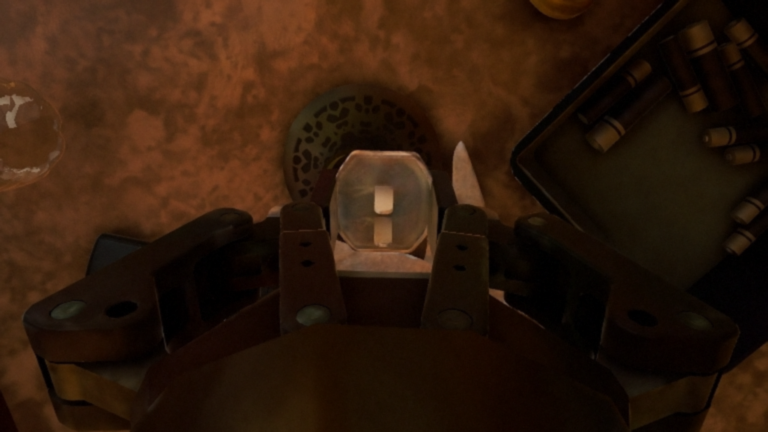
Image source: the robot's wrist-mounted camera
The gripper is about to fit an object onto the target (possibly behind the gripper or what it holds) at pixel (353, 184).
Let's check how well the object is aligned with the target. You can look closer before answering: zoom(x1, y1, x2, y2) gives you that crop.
zoom(280, 60, 480, 260)
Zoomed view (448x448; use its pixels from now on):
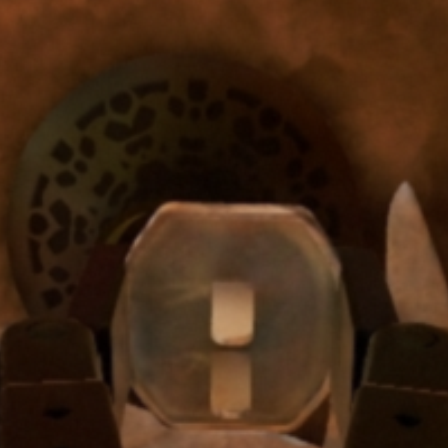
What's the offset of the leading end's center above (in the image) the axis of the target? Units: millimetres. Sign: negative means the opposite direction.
-2.3
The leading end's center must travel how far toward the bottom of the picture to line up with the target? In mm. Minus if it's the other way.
-2.3
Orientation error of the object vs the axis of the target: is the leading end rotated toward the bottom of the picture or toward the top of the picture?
Up
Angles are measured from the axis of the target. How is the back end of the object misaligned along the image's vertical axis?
Tilted down
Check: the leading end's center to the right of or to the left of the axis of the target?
Right
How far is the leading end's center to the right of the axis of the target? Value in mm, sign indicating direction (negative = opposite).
12.9
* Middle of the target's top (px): (164, 278)
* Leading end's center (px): (232, 317)
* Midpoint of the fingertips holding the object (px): (232, 300)
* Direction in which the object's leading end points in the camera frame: [0.01, -0.50, 0.86]
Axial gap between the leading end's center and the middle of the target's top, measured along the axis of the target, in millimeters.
Hard to tell when looking along the axis: about 26 to 48 mm. A look from the side would settle it.
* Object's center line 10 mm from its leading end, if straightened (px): (232, 328)
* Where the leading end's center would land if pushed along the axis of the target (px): (233, 290)
